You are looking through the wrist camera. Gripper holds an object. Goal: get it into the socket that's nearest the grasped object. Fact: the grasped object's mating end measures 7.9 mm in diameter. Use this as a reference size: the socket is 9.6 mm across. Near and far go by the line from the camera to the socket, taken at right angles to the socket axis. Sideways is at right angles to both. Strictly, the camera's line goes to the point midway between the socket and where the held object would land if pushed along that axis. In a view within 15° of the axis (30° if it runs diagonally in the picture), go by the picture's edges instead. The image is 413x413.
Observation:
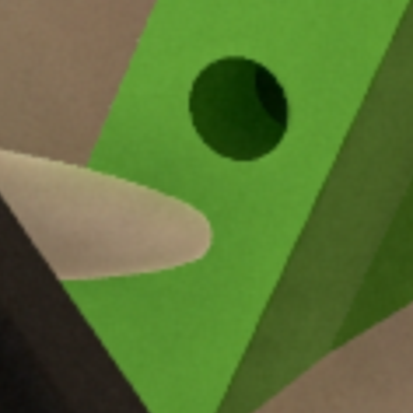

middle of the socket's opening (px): [237, 108]
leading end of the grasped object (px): [188, 234]
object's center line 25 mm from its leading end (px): [38, 219]
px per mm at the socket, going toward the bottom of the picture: 11.1
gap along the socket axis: 13.1 mm
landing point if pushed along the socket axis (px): [248, 203]
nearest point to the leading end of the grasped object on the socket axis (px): [177, 132]

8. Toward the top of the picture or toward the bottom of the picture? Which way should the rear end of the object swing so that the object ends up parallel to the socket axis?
down

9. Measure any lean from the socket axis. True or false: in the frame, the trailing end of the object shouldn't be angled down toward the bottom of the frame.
False
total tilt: 14.7°
